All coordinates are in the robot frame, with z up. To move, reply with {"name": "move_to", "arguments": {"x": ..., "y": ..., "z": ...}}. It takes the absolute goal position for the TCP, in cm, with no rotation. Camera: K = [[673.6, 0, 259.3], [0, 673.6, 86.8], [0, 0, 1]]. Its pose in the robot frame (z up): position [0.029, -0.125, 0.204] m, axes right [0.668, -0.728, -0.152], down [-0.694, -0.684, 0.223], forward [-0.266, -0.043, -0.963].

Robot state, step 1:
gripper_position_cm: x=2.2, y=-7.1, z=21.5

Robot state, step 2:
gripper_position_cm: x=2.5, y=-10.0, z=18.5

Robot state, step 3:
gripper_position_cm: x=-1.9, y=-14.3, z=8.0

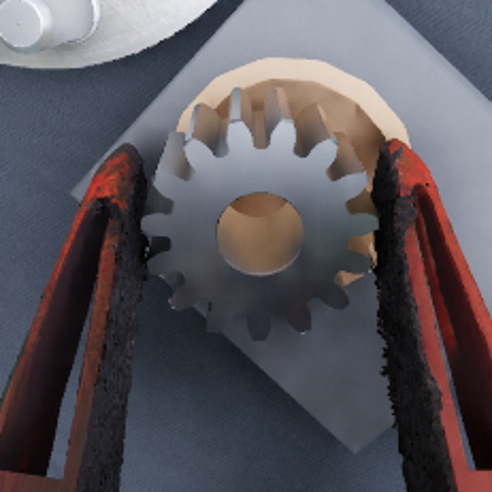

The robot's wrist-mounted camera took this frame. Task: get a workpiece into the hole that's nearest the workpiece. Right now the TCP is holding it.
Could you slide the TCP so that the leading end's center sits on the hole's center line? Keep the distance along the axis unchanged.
{"name": "move_to", "arguments": {"x": -1.7, "y": -14.9, "z": 8.0}}
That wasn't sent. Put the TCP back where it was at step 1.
{"name": "move_to", "arguments": {"x": 2.2, "y": -7.1, "z": 21.5}}
